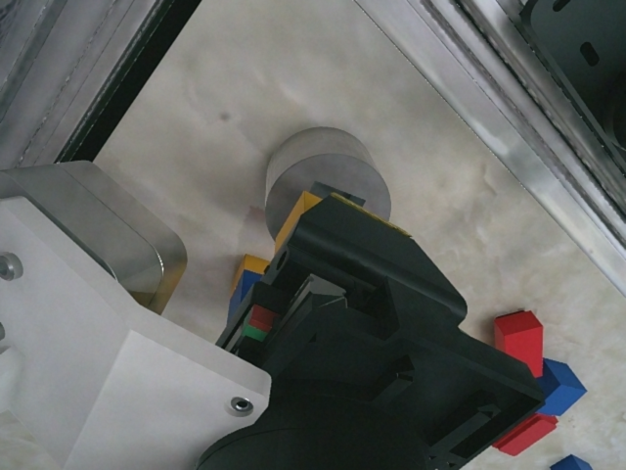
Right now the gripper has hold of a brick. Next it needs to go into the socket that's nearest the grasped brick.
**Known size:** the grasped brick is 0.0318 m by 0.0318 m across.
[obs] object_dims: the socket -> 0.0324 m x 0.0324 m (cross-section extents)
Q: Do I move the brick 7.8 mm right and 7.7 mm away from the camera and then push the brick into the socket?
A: No. Swing the brick's tail end 3° right, pivoting on its leading end. Twist it 4° counterclockwise, as seen from its tail end. Then make that move, and guide it straight in.
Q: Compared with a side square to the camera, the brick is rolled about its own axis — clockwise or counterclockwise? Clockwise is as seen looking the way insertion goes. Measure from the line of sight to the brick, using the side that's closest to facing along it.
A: Clockwise
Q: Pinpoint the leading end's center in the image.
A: (316, 227)
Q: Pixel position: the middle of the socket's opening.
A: (328, 214)
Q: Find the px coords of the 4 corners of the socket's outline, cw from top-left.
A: (314, 180), (366, 200), (341, 244), (292, 227)
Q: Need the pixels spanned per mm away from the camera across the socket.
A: 1.5
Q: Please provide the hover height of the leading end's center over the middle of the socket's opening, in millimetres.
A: 25.4
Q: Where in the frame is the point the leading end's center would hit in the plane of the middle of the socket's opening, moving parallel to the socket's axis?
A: (313, 205)
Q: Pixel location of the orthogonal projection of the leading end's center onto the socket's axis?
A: (334, 237)
